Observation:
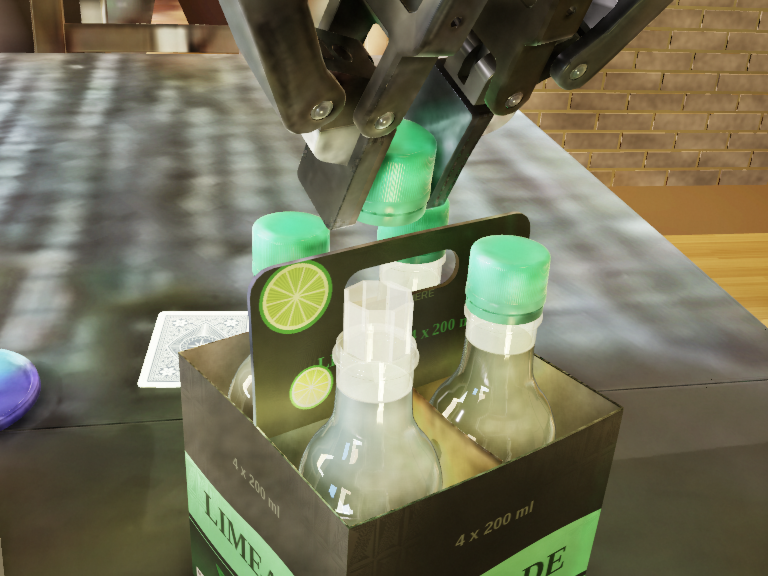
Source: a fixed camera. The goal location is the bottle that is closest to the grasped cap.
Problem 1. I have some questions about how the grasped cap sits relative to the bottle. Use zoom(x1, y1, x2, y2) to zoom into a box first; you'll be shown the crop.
zoom(290, 100, 530, 340)
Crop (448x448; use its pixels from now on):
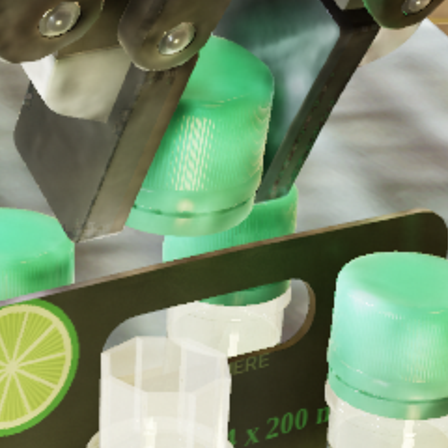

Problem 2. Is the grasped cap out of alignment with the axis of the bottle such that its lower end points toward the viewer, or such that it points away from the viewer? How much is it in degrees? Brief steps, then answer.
If it were straight, the grasped cap would be seen about 68° from end-on
It's seen about 61° from end-on
Its upper end leans 68 - 61 = 7° toward the viewer, so its lower end points away from the viewer
So: 7° away

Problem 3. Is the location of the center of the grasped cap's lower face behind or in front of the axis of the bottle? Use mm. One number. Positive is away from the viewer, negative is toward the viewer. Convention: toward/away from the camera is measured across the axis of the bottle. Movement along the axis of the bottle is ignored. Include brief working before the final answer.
Lower end at [168, 192], bottle at [165, 365]
Gap along the axis ≈ 27.9 mm
Pushed straight on, it lands at [160, 359]
Its miss has a component of 5.9 px away from the viewer
Scale that way ≈ 3.0 px/mm
Offset = 5.9 / 3.0 = 2.0 mm
So: 2.0

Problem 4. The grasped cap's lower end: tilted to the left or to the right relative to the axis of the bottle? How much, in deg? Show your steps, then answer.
Lower end at [168, 192]
10 mm back along its center line: [176, 131]
If it were straight, that would be at [170, 127]
The difference has a component of 5.8 px to the right
At about 6.94 px/mm, that's 5.8 / 6.94 = 0.8 mm
Its upper end leans asin(0.8 / 10) = 5° that way, so its lower end points to the left
So: 5° left
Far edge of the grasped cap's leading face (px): [170, 151]
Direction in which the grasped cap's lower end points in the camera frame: [-0.13, 0.81, 0.57]
